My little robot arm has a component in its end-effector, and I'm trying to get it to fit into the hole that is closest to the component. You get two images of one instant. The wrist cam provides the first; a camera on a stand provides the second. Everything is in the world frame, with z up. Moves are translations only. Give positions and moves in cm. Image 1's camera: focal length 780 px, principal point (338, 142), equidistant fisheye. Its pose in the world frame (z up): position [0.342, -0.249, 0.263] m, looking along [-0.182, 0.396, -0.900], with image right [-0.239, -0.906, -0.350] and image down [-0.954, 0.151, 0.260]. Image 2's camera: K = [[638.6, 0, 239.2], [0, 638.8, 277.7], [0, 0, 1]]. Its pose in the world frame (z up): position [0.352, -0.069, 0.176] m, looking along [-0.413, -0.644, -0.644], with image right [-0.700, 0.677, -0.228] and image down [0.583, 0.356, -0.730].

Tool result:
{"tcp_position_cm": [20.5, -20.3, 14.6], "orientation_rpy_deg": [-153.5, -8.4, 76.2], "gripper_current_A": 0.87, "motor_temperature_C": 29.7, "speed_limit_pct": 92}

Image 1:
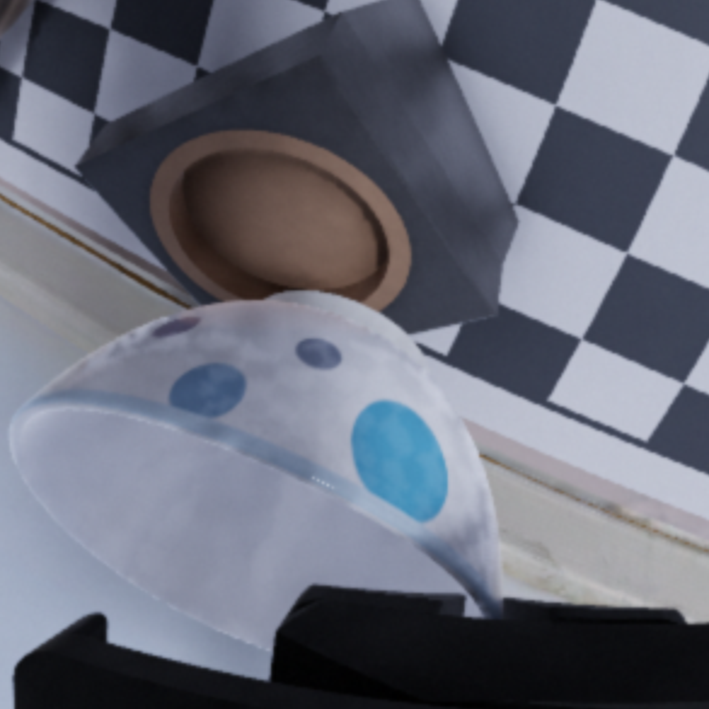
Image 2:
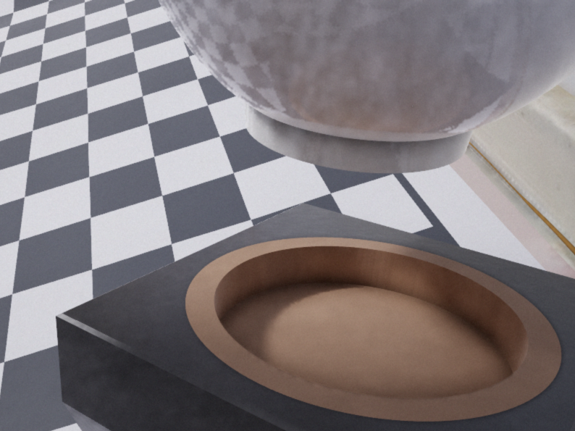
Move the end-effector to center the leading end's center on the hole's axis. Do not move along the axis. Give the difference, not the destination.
[1.5, 2.2, 0.6]
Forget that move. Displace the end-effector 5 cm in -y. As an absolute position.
[20.5, -25.3, 14.6]
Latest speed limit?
92%
